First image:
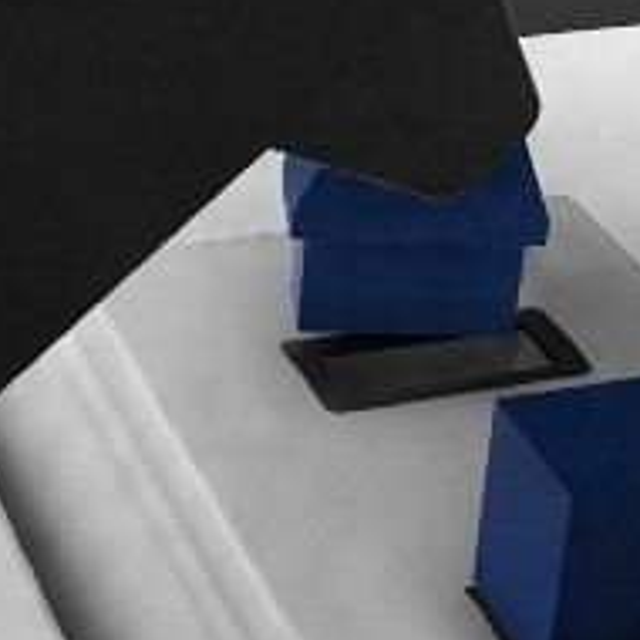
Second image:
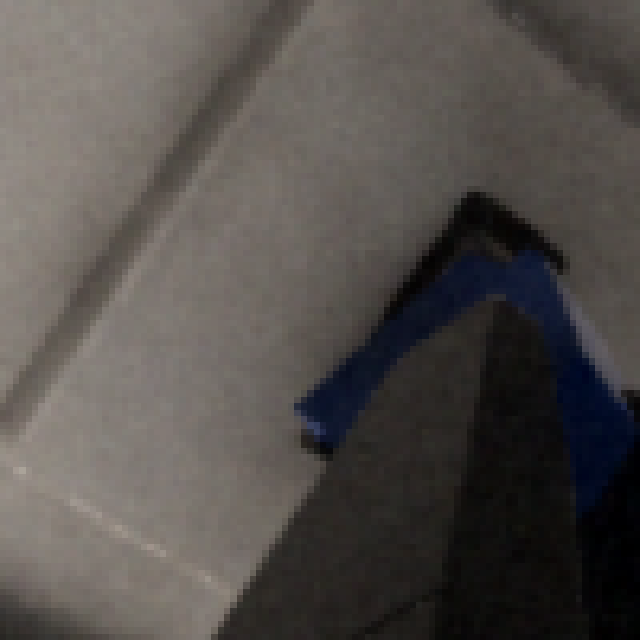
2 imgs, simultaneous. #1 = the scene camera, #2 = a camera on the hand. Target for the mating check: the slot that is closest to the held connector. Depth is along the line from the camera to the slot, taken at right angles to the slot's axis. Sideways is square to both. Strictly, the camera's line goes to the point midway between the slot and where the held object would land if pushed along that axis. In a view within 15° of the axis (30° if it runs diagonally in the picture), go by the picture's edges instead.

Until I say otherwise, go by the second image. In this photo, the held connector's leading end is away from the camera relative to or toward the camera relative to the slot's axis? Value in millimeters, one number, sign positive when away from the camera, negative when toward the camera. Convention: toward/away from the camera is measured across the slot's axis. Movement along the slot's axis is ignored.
-3.6
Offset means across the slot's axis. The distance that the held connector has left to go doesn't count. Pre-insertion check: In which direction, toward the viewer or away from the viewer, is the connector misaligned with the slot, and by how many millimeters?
Toward the viewer, 3.6 mm
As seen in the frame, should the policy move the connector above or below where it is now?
Above
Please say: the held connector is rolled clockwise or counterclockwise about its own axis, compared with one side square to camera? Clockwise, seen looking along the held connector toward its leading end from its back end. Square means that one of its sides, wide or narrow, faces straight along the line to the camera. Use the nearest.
Clockwise
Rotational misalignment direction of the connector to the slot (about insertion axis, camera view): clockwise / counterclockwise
clockwise
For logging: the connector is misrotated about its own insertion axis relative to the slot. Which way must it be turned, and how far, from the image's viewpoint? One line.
counterclockwise 16 degrees
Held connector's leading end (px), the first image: [400, 314]
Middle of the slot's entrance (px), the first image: [438, 357]
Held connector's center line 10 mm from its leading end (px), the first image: [412, 208]
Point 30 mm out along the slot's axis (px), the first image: [474, 28]
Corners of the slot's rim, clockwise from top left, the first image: [315, 350], [524, 320], [561, 364], [347, 397]
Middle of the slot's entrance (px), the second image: [438, 348]
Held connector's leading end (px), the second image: [405, 359]
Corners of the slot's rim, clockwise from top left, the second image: [473, 222], [539, 272], [403, 473], [334, 427]
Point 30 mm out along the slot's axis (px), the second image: [631, 459]
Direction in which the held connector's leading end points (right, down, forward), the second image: [-0.40, -0.27, 0.87]
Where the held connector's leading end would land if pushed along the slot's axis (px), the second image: [391, 351]
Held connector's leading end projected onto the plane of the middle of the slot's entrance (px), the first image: [398, 341]
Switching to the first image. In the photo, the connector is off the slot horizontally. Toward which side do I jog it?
The right side
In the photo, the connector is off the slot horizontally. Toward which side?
The left side
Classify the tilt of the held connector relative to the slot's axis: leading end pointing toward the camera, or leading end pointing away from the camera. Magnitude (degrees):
Toward, 1°
